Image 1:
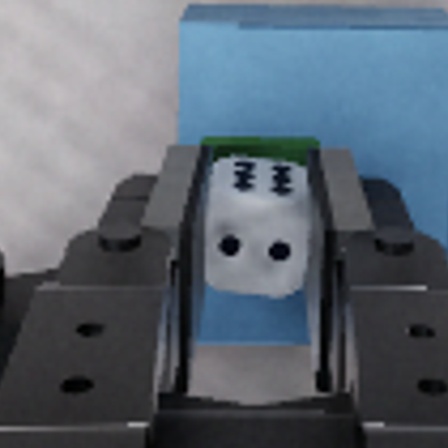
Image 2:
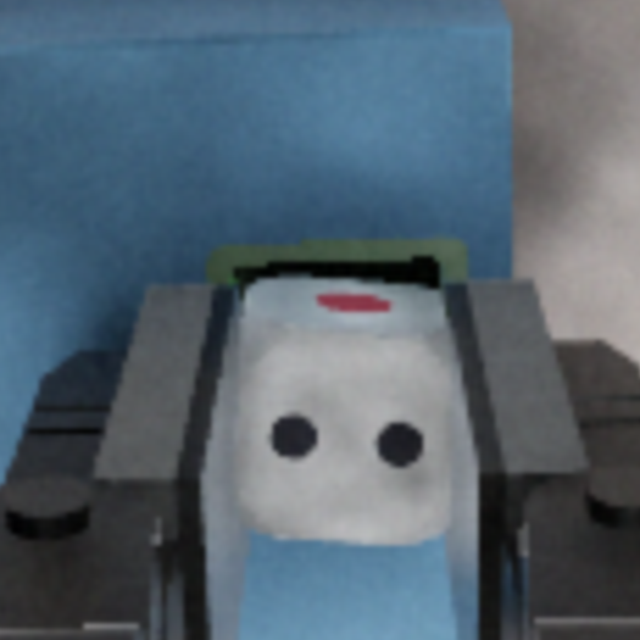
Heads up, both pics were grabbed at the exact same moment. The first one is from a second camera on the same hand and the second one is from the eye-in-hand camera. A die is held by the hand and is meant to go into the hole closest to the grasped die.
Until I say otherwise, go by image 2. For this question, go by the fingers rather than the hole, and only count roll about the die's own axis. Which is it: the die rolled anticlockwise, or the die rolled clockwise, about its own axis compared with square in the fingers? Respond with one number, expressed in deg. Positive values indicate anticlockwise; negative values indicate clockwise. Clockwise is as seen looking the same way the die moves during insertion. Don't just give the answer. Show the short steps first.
Across its leading end, its midline runs from x=240, y=370 to x=447, y=385
Square in the fingers, that would run from x=240, y=379 to x=447, y=375
So it's rolled about 6° clockwise
Answer: -6
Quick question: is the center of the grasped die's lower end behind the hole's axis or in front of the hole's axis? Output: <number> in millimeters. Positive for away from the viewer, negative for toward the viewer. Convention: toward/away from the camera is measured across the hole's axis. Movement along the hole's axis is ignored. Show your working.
Image 2: leading end at x=343, y=377, hole at x=341, y=361
Image 1: leading end at x=257, y=202, hole at x=258, y=195
Let g be the gap along the axis, d the offset away from image 2's camera, and s the offset to the right in image 2
s ≈ 0.1 mm
In image 2 it looks 1.2 mm out along the axis: 0.38 g + 0.92 d = 1.2
In image 1 it looks 1.1 mm out along the axis: 0.35 g - 0.94 d + 0.05 s = 1.1
Solving: g = 3.1 mm, d = 0.0 mm
Answer: 0.0
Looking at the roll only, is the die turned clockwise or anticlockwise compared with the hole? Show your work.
Across its leading end, its midline runs from x=240, y=370 to x=447, y=385
Matched to the hole, that would run from x=240, y=381 to x=447, y=373
So it's rolled about 7° clockwise
Answer: Clockwise
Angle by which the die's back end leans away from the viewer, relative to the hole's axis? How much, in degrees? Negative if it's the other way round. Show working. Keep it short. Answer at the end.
If it were straight, the die would be seen about 23° from end-on
It's seen about 17° from end-on
Its back end leans 23 - 17 = 6° toward the viewer, so its leading end points away from the viewer
Answer: -6
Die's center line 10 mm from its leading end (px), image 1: x=256, y=231
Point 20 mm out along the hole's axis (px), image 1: x=255, y=243
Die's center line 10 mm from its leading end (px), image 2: x=345, y=417
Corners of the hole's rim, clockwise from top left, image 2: x=229, y=265, x=446, y=257, x=450, y=454, x=240, y=462
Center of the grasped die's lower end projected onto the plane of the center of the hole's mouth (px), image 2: x=343, y=362
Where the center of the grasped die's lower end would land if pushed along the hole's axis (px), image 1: x=258, y=195
